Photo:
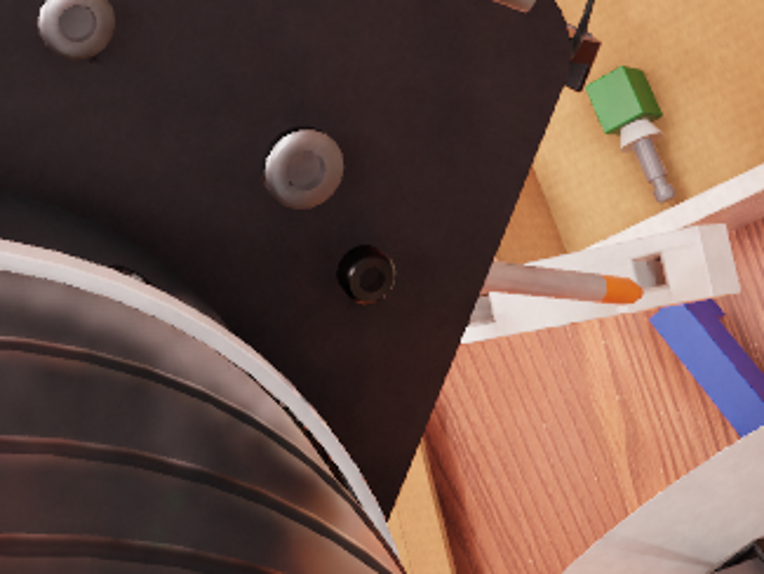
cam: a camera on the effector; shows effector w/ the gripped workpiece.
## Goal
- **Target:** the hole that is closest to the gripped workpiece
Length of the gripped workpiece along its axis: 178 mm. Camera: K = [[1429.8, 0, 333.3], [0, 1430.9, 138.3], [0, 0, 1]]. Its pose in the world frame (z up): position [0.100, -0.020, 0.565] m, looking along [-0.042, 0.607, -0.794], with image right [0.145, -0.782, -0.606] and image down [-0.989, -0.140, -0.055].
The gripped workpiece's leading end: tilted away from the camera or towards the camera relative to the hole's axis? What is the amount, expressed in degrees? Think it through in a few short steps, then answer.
If it were straight, the gripped workpiece would be seen about 25° from end-on
It's seen about 34° from end-on
Its back end leans 34 - 25 = 9° away from the camera, so its leading end points towards the camera
Final answer: Towards, 9°
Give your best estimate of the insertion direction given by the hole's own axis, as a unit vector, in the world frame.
[0.00, 0.00, -1.00]
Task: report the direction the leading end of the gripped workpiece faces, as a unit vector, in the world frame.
[-0.06, -0.16, -0.99]
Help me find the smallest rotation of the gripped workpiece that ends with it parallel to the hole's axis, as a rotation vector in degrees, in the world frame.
[9, -4, 0]
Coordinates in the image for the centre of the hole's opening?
(648, 273)
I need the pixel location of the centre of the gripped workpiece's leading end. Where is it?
(638, 292)
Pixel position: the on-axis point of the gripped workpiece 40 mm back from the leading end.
(507, 278)
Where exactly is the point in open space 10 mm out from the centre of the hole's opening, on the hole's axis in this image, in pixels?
(625, 274)
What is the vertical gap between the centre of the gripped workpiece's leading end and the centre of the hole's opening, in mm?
4.3 mm
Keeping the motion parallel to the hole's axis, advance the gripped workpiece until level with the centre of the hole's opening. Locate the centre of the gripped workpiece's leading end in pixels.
(648, 292)
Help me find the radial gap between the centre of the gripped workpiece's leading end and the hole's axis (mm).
3.7 mm
